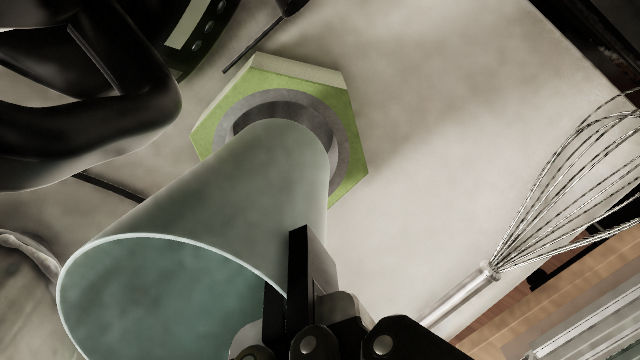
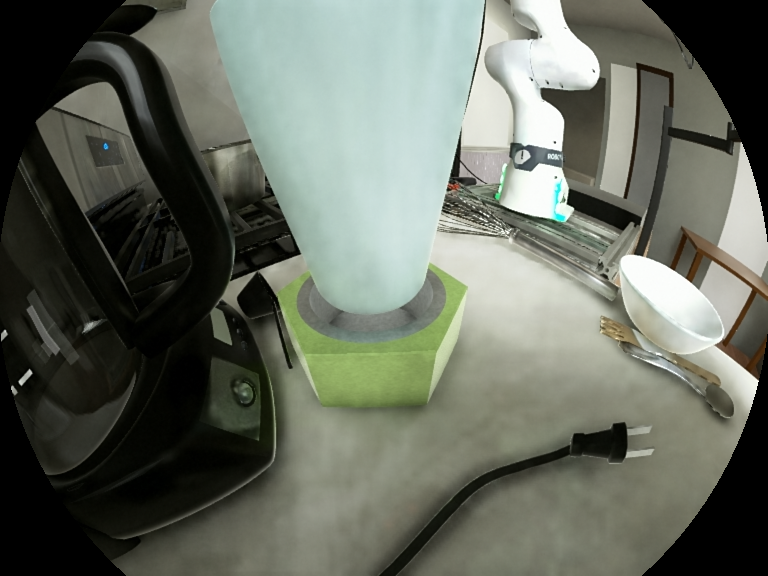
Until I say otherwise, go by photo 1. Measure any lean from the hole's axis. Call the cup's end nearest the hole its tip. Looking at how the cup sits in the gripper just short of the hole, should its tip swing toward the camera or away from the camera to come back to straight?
Its tip should swing 3° away from the camera.

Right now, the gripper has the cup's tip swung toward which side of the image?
Right

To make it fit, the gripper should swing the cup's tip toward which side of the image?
Left
